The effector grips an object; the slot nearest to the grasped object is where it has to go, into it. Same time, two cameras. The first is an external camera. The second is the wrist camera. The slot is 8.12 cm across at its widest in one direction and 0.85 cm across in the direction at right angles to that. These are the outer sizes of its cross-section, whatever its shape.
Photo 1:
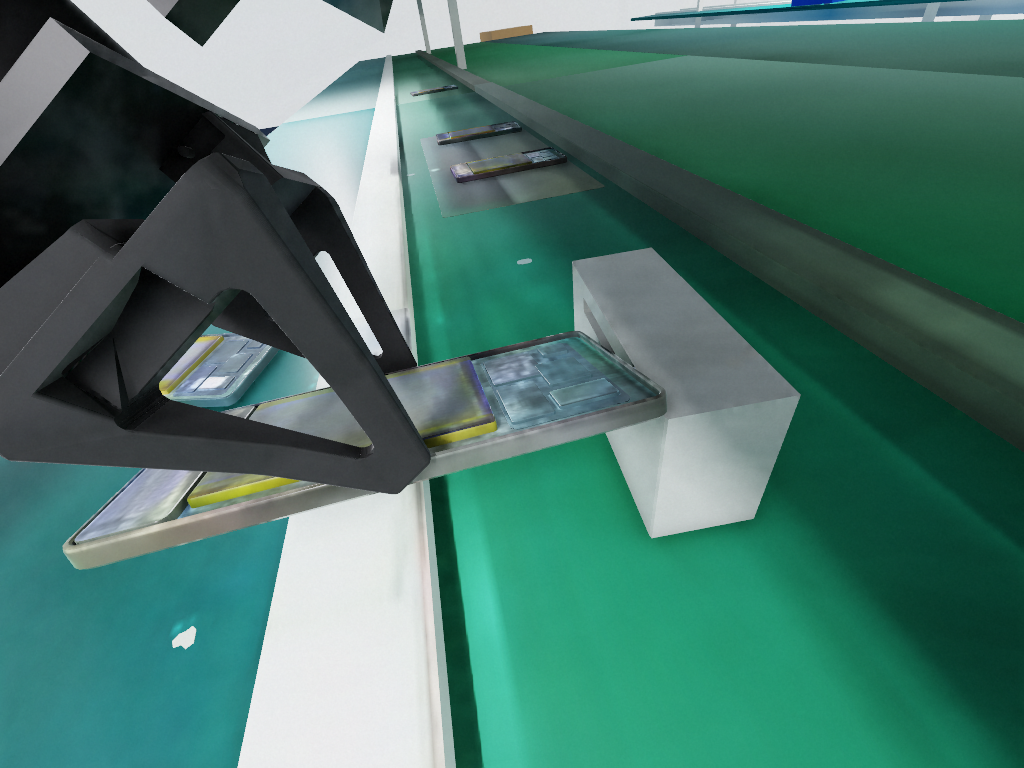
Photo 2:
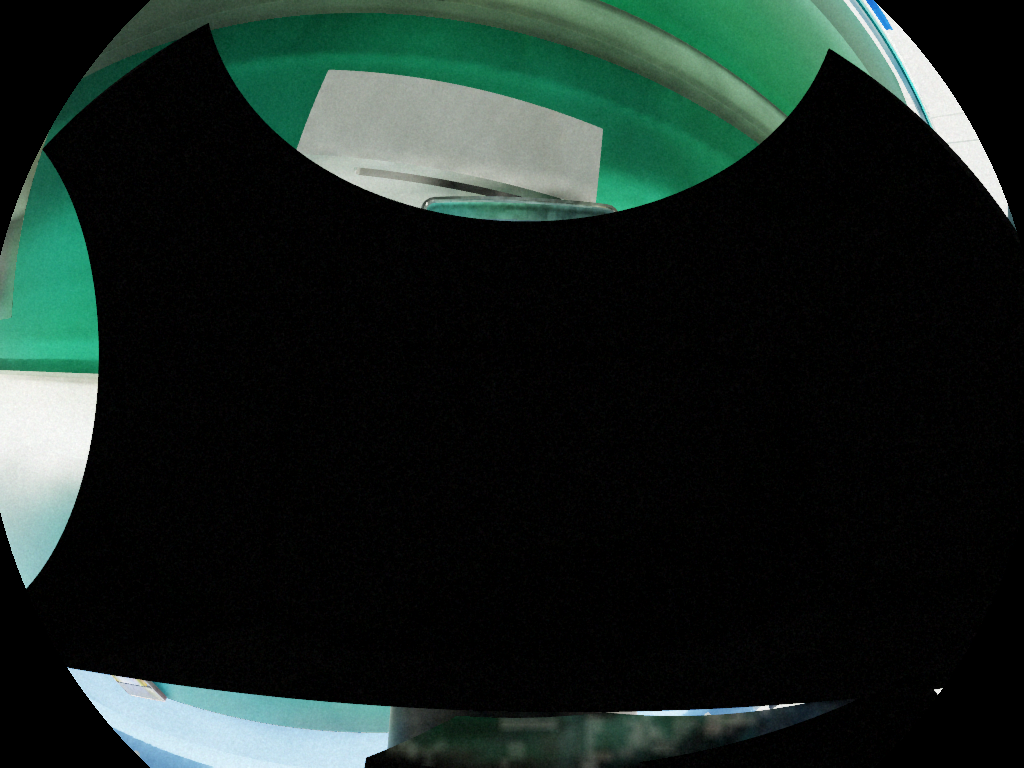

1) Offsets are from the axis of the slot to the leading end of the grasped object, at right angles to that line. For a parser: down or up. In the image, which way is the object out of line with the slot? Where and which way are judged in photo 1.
down

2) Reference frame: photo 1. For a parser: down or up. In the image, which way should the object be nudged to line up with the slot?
up

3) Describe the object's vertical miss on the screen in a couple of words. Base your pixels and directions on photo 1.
Too far down

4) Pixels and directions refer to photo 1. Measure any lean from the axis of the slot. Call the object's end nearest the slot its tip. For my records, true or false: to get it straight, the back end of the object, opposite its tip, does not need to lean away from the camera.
False

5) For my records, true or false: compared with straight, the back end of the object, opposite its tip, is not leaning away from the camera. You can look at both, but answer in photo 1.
True

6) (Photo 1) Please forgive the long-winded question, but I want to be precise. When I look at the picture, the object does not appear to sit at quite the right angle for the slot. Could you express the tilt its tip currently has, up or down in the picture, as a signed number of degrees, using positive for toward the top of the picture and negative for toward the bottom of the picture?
+3.2°

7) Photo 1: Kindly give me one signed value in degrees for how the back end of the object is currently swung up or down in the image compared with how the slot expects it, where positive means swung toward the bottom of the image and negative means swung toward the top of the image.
+3.2°

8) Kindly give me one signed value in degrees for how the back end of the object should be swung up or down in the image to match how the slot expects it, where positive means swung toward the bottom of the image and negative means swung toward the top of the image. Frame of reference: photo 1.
-3.2°

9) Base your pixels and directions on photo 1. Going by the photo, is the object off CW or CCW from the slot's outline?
It's off 16.1° CCW.

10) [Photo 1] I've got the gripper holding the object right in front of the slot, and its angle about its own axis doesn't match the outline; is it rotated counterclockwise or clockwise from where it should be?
It's rotated 16.1° counterclockwise from where it should be.

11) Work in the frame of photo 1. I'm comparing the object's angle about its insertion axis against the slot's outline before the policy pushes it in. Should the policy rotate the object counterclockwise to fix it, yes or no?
No.

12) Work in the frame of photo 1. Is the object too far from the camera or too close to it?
Too close to the camera, by 31.9 mm.
